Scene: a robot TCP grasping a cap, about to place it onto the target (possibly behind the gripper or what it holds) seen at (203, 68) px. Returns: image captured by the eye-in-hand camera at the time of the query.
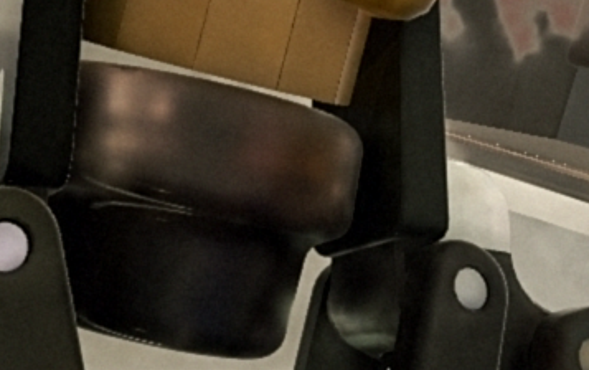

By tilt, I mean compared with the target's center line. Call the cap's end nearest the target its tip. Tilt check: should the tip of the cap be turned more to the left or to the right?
right

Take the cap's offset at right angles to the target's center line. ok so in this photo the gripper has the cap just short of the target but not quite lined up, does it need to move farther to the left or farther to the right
farther to the right

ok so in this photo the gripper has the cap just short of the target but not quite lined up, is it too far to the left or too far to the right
too far to the left

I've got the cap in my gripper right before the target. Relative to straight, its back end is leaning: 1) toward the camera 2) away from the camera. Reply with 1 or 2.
1
